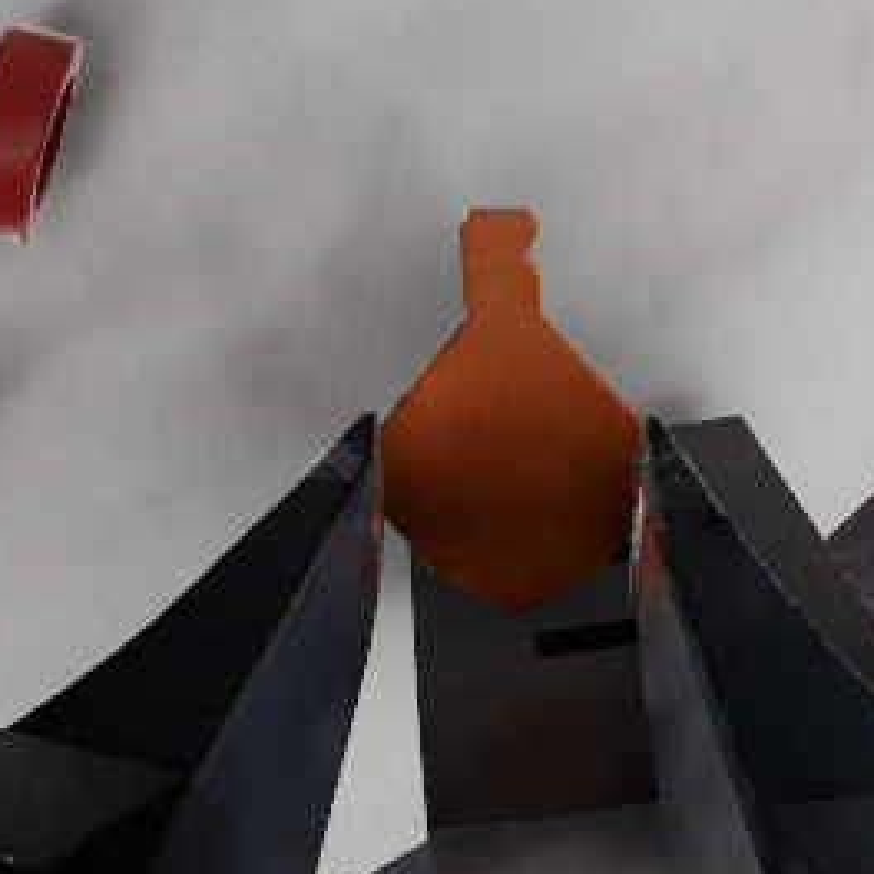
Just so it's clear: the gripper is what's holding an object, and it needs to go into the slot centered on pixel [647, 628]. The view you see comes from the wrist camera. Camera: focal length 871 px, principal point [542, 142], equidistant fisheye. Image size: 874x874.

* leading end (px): [519, 610]
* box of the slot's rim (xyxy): [531, 596, 760, 657]
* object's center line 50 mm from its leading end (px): [500, 278]
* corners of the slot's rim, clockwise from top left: [531, 633], [749, 596], [760, 617], [537, 657]
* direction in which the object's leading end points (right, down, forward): [0.03, 0.96, 0.27]
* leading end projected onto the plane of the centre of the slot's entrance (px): [521, 641]

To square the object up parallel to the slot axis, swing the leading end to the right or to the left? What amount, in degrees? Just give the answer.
right, 1 degree

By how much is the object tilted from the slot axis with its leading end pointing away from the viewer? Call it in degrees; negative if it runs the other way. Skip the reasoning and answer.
1

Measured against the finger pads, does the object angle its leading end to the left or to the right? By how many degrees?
right, 1 degree

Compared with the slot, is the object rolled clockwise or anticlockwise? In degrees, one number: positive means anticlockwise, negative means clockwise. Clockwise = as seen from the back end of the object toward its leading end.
-8

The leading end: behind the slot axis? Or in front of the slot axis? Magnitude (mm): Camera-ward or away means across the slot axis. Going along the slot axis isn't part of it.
in front, 2.3 mm

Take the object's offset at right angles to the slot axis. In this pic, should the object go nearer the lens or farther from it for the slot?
Farther
